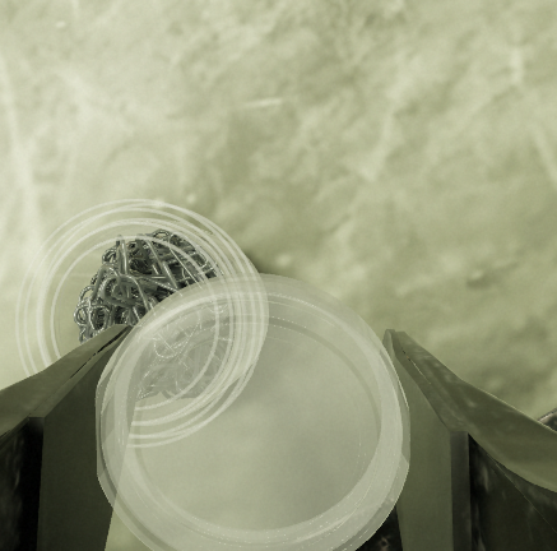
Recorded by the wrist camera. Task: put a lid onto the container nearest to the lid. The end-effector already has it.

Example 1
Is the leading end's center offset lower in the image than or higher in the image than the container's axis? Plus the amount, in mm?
lower, 17 mm
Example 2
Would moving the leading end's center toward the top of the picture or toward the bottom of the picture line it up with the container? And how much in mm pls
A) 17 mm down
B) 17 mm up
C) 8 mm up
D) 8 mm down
B
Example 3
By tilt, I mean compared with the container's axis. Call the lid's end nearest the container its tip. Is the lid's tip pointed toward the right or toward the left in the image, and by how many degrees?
Toward the left, 4°
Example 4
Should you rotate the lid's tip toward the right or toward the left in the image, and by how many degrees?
Toward the right, 4°
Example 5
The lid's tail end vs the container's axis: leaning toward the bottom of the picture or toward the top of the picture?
down
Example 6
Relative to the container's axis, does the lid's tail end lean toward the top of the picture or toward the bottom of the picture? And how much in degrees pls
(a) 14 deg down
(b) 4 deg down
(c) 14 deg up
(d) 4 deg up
a
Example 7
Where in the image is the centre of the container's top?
(132, 322)
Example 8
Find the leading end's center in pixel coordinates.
(253, 416)
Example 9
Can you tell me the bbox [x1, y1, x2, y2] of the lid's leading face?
[106, 272, 401, 546]
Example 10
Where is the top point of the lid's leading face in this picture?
(250, 272)
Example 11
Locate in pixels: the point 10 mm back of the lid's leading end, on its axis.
(249, 440)
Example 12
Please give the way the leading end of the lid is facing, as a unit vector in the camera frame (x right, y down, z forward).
[0.04, -0.22, 0.97]
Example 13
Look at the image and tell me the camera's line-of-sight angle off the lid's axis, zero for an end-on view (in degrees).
26 deg
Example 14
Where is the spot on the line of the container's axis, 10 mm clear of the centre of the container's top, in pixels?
(117, 325)
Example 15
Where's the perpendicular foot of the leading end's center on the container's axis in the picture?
(99, 328)
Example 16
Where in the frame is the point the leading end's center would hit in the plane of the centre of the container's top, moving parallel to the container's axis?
(265, 398)
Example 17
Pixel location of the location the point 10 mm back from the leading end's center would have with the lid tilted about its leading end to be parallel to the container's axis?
(245, 427)
